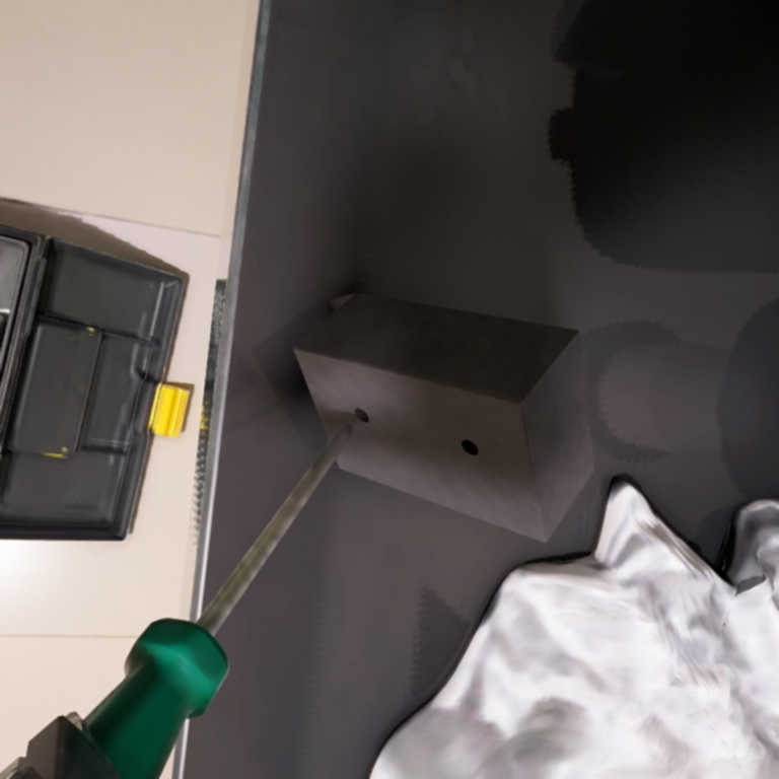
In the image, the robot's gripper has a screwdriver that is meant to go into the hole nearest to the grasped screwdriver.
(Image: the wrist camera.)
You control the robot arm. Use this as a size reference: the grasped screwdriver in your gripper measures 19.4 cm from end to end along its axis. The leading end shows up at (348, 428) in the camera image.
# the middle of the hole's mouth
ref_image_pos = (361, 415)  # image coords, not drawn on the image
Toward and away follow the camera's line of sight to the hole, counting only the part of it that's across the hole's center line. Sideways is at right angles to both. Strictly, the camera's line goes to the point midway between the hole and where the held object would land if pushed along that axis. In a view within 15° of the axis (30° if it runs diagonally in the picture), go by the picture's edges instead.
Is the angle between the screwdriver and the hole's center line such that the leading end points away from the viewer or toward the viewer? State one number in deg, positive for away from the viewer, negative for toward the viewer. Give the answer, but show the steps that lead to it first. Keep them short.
If it were straight, the screwdriver would be seen about 60° from end-on
It's seen about 33° from end-on
Its back end leans 60 - 33 = 27° toward the viewer, so its leading end points away from the viewer
Answer: 27
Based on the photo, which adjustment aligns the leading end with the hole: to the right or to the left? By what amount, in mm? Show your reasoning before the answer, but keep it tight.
Leading end at (348, 428), hole at (361, 415)
Gap along the axis ≈ 6.8 mm
Pushed straight in, it lands at (361, 415)
Its miss has a component of 0.6 px to the left
Scale that way ≈ 3.15 px/mm
Offset = 0.6 / 3.15 = 0.2 mm
Answer: 0.2 mm right
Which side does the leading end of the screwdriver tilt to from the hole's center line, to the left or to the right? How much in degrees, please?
5° left
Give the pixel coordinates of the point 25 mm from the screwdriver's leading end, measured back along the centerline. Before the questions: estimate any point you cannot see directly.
(320, 467)
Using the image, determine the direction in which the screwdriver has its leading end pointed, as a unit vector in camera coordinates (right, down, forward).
[0.27, -0.40, 0.88]
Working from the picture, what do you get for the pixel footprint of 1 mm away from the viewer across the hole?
1.6
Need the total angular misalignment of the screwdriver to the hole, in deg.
28
